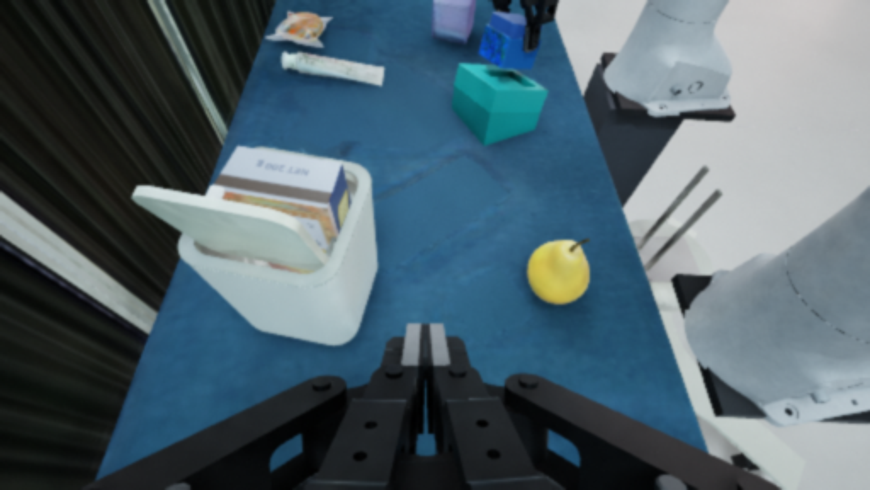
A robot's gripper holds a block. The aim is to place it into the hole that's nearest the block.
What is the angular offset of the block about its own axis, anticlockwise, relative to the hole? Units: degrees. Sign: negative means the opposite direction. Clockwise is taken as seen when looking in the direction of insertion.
1

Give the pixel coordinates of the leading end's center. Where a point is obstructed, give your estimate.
(505, 61)

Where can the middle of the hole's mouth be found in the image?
(508, 78)

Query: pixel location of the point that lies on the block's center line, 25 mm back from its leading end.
(510, 44)

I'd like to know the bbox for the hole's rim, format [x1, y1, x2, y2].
[480, 69, 537, 86]

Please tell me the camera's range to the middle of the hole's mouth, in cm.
69.6 cm

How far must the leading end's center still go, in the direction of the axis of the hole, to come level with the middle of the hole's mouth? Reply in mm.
Unclear at this size: about 10 to 80 mm. A closer look would settle it.

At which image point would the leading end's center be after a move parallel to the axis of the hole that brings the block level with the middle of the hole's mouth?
(501, 72)

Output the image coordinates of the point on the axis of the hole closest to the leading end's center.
(512, 66)
